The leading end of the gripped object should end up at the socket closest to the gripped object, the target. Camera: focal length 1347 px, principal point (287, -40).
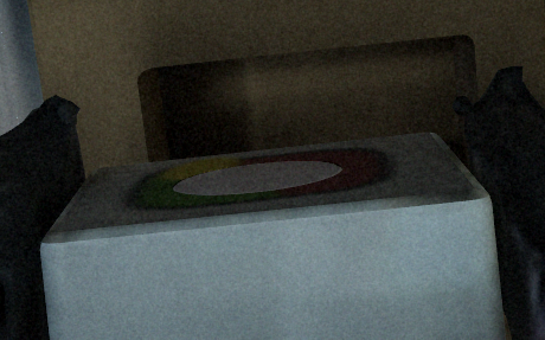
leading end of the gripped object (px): (274, 245)
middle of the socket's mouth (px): (314, 144)
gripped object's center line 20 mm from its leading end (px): (273, 295)
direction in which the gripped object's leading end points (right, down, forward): [-0.01, -0.02, 1.00]
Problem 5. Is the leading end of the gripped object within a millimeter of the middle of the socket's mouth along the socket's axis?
no
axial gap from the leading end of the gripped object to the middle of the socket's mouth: 20.6 mm
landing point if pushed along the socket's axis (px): (272, 163)
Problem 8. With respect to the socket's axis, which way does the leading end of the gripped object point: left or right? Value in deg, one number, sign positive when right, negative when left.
0
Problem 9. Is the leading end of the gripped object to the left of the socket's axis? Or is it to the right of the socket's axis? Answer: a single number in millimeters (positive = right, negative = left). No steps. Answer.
-5.2
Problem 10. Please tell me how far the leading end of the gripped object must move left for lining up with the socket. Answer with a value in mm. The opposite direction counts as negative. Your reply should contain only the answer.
-5.2
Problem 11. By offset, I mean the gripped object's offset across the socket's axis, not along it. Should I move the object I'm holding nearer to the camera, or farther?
I should move it nearer.
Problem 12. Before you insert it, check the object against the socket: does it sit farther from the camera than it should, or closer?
Farther
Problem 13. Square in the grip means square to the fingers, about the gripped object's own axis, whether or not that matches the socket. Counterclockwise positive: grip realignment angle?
-3°
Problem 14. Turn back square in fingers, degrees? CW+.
+3°
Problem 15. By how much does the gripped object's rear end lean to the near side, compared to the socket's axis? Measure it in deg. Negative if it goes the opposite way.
15
